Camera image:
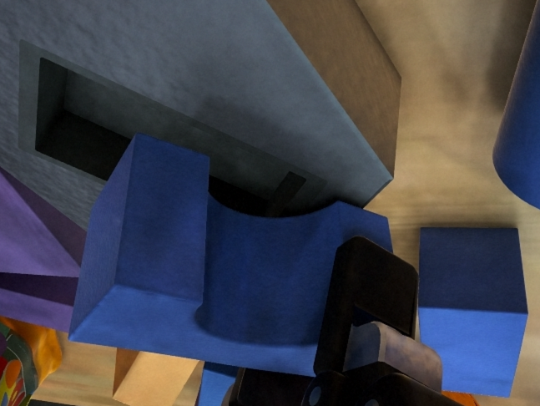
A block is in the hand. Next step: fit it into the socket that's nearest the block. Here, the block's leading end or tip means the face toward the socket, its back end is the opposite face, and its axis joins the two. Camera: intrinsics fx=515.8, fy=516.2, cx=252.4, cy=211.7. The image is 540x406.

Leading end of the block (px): [242, 211]
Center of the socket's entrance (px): [163, 164]
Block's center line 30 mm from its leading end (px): [241, 314]
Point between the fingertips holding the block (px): [334, 279]
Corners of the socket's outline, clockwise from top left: [40, 56], [308, 179], [255, 245], [34, 150]
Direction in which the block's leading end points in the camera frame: [0.00, -0.85, 0.52]
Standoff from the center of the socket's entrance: 10.0 mm
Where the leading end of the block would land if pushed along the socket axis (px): [250, 185]
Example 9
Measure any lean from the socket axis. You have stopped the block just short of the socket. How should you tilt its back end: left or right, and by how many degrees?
Left, 14.6°
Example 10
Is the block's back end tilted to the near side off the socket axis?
No
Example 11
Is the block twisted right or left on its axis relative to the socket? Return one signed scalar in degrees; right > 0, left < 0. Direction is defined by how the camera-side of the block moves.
+9.0
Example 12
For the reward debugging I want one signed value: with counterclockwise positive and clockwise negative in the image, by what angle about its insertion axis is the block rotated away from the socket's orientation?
-9.0°
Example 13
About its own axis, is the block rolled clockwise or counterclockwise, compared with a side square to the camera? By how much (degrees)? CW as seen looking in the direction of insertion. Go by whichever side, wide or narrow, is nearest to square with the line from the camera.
Clockwise, 29.1 degrees
